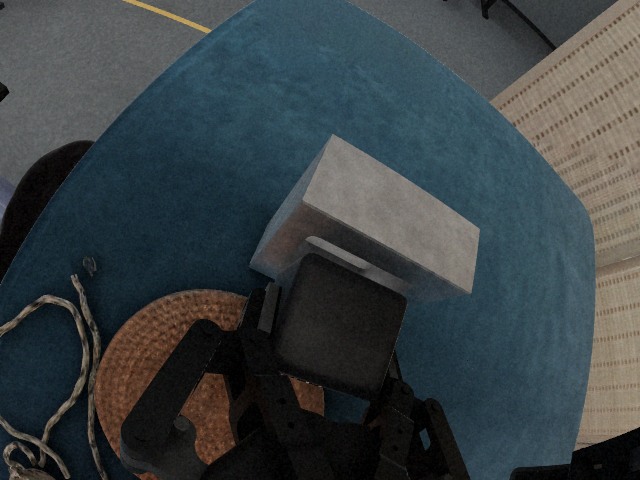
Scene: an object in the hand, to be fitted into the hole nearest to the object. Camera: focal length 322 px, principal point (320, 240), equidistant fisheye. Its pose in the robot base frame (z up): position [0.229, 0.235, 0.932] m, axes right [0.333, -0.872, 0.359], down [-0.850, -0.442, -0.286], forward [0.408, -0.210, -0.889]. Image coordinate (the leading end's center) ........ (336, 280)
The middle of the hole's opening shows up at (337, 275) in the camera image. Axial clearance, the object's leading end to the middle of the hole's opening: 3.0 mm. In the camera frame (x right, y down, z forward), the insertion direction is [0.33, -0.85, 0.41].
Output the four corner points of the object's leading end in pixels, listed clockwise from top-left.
(278, 270), (311, 248), (409, 292), (352, 301)
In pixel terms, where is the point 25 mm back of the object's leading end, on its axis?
(322, 323)
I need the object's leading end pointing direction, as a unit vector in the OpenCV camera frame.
[0.32, -0.88, 0.36]
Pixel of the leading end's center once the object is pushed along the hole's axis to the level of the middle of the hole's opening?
(338, 276)
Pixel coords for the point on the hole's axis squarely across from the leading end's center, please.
(335, 280)
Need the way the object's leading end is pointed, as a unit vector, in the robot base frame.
[1.00, 0.04, 0.05]
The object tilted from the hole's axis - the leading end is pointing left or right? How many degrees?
1 deg left
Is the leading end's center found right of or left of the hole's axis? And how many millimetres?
0.5 mm right
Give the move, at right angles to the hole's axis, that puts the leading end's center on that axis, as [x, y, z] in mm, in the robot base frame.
[0.0, 0.5, 0.1]
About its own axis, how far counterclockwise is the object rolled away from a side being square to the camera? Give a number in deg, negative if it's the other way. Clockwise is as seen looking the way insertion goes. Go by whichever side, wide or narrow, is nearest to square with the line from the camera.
-20
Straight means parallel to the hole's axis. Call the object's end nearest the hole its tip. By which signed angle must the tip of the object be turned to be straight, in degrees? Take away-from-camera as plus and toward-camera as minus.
+3°
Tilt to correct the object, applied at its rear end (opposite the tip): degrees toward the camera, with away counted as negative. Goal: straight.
3°
